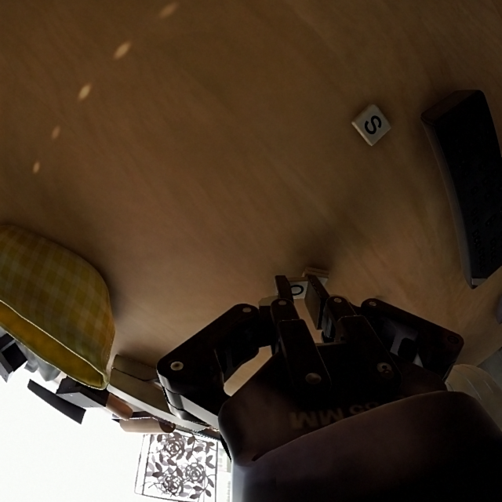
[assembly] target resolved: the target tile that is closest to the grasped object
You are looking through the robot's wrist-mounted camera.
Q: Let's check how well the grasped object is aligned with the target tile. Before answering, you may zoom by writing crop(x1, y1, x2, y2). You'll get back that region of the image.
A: crop(220, 230, 340, 350)
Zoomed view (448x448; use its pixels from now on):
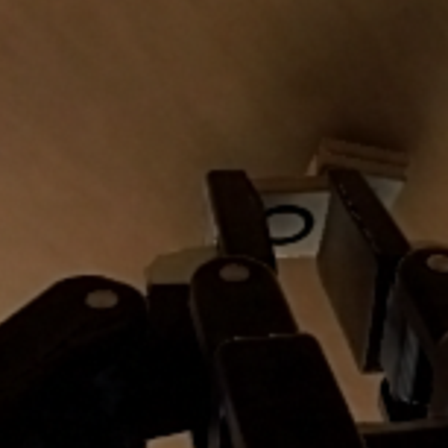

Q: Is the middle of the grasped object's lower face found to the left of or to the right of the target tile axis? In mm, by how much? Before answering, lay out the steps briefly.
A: Leading end at [279, 209], target tile at [348, 208]
Gap along the axis ≈ 2.7 mm
Pushed straight on, it lands at [277, 200]
Its miss has a component of 66.1 px to the left
Scale that way ≈ 5.26 px/mm
Offset = 66.1 / 5.26 = 12.6 mm
So: Left, 12.6 mm

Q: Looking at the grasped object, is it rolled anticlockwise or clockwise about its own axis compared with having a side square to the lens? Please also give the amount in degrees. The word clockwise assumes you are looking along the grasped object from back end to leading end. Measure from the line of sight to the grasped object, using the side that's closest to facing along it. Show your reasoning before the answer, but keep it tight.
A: Across its leading end, its midline runs from [229, 210] to [328, 208]
Square to the camera, that would run from [230, 219] to [329, 199]
So it's rolled about 15° clockwise
So: Clockwise, 15°

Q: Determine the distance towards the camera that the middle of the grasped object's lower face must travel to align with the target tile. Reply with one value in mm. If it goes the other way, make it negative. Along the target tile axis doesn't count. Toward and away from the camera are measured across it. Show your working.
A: Leading end at [279, 209], target tile at [348, 208]
Gap along the axis ≈ 2.7 mm
Pushed straight on, it lands at [277, 200]
Its miss has a component of 27.7 px nearer to the camera
Scale that way ≈ 3.85 px/mm
Offset = 27.7 / 3.85 = 7.2 mm
So: -7.2

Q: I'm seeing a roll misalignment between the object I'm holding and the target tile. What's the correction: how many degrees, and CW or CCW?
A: 14° CW

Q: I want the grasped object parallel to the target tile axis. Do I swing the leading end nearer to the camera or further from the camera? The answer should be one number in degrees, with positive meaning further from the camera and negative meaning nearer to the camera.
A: 5

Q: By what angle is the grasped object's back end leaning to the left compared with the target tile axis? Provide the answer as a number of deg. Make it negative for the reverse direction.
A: 2
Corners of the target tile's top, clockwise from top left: [322, 162], [411, 179], [371, 250], [286, 236]
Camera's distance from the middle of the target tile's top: 18.1 cm
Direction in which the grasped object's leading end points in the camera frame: [-0.02, -0.63, 0.78]
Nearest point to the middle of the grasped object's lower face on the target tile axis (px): [351, 217]
